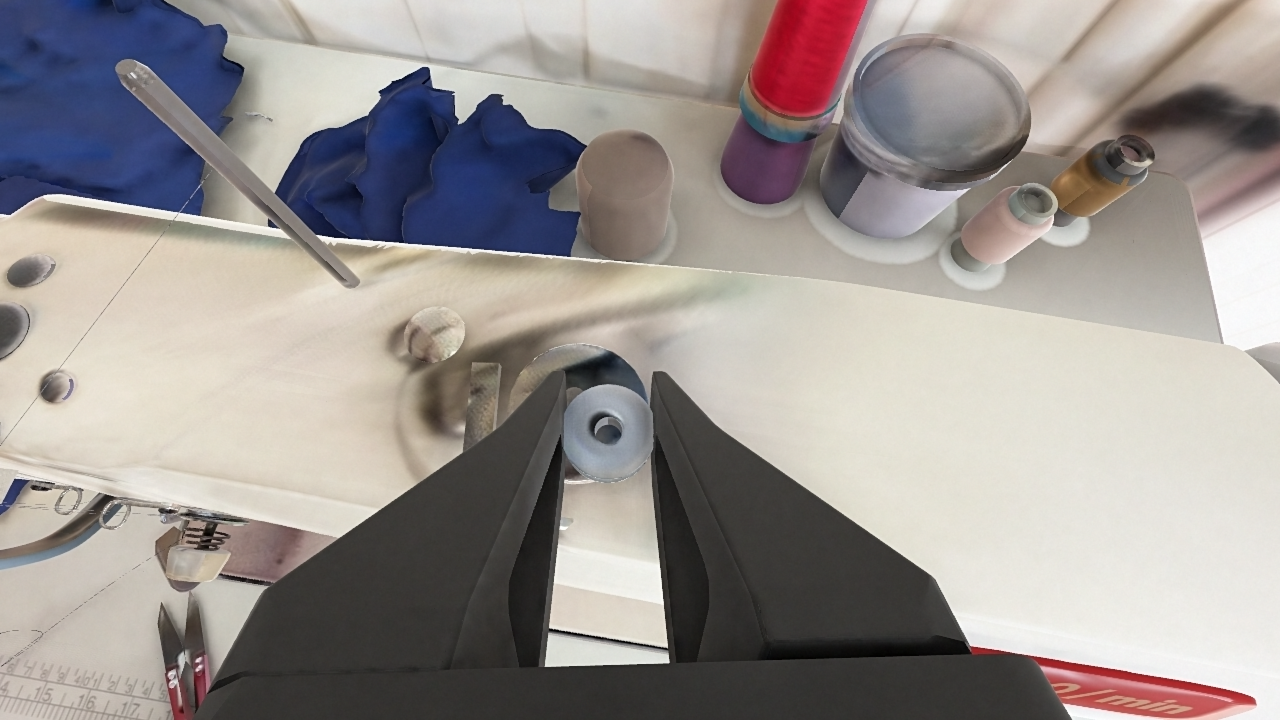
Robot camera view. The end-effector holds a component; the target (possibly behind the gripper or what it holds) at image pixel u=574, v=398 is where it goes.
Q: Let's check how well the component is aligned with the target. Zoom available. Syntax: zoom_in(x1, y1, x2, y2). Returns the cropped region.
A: zoom_in(530, 360, 710, 540)
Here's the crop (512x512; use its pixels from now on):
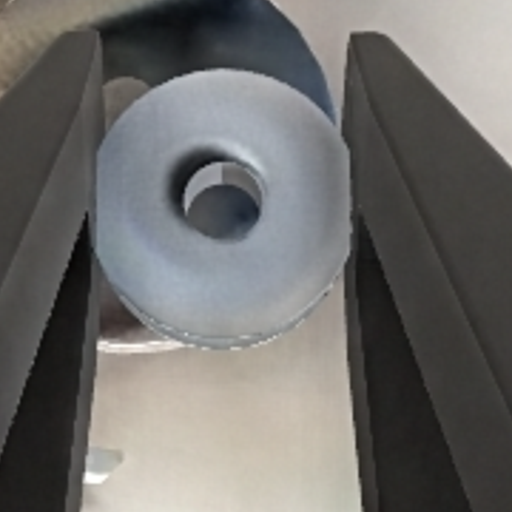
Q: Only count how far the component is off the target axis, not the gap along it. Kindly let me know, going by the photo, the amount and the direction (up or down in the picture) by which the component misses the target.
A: Down, 9.7 mm
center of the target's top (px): (125,108)
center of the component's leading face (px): (223,220)
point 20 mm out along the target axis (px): (103,40)
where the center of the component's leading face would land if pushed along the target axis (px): (223,223)
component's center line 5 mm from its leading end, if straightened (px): (222,208)
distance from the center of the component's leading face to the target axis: 1.29 cm
